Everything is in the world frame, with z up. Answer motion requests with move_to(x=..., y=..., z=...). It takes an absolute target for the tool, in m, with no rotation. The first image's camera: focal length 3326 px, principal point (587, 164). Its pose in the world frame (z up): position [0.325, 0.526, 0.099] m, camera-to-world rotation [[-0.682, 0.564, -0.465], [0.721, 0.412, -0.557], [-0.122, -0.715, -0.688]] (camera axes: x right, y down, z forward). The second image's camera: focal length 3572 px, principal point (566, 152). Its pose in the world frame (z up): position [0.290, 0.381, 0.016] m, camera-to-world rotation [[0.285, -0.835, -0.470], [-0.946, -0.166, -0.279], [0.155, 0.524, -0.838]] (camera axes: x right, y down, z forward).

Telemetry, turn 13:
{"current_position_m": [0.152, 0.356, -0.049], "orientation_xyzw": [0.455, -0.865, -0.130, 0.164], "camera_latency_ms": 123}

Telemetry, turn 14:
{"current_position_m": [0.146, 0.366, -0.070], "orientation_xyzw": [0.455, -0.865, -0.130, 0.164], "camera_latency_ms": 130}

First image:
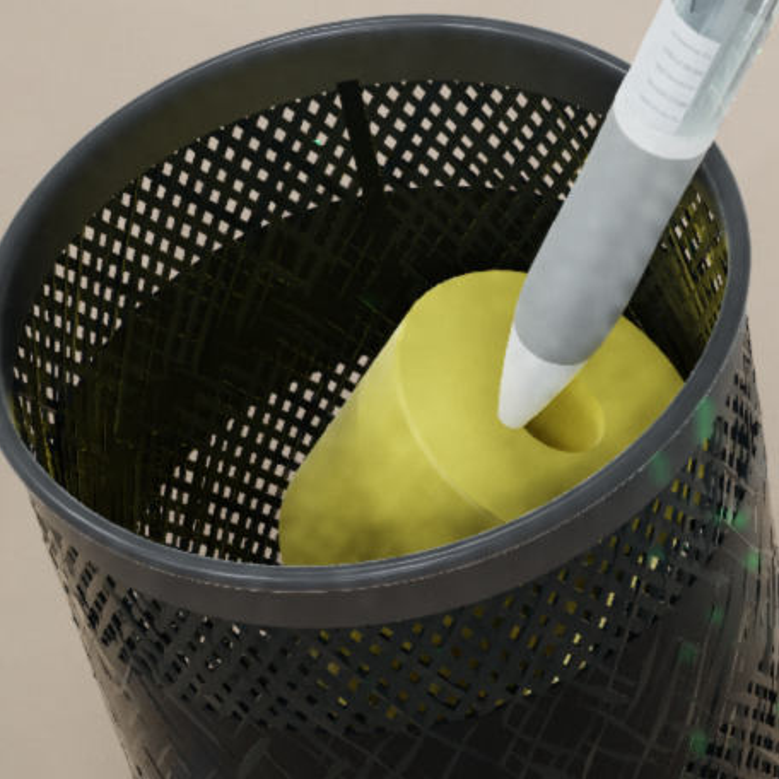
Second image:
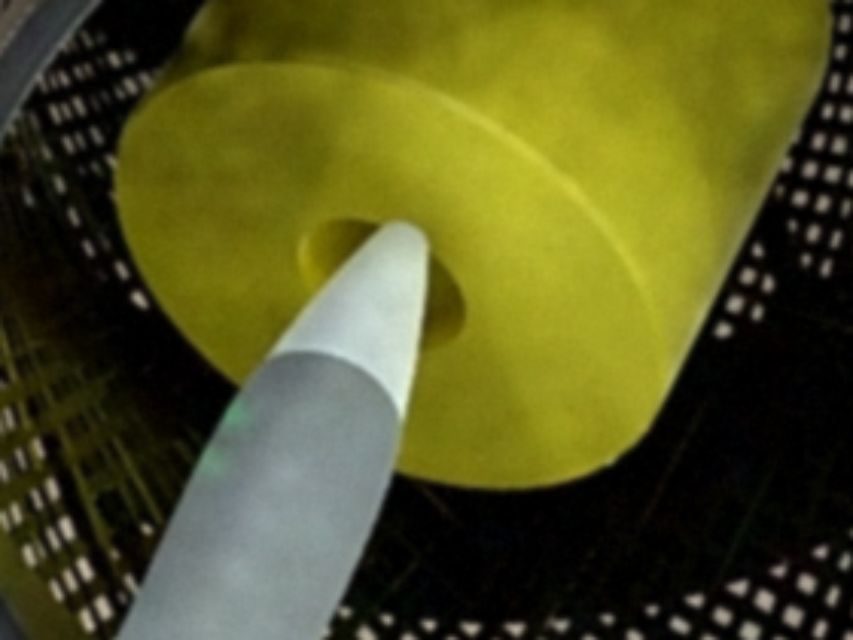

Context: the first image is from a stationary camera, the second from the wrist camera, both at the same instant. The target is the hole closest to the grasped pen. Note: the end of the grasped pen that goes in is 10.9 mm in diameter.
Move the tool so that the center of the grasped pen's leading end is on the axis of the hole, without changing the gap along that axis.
move_to(x=0.137, y=0.366, z=-0.074)
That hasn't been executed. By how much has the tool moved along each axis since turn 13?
[-0.006, 0.010, -0.021]
